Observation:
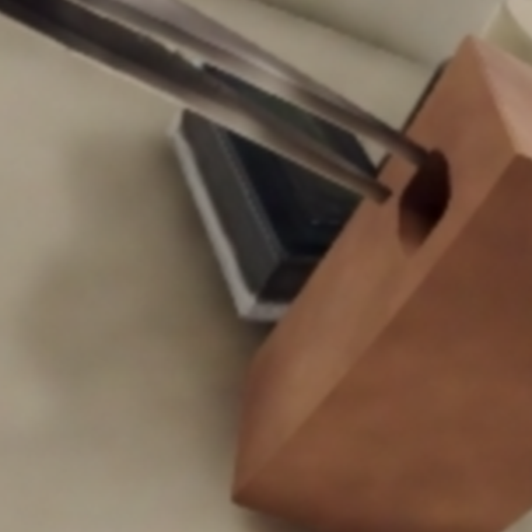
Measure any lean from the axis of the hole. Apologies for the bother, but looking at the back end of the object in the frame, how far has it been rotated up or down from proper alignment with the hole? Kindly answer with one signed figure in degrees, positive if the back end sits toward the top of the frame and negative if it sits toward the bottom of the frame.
+5°
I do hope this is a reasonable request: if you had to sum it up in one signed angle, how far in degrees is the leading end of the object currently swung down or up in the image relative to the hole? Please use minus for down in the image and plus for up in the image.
-5°
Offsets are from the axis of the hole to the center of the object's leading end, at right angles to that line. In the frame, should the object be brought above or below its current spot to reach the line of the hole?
Below
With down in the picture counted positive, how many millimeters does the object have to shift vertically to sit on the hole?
1 mm
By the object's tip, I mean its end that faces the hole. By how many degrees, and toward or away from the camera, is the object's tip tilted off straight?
14 degrees, away from the camera.
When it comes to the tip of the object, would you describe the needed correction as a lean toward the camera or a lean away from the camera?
Toward
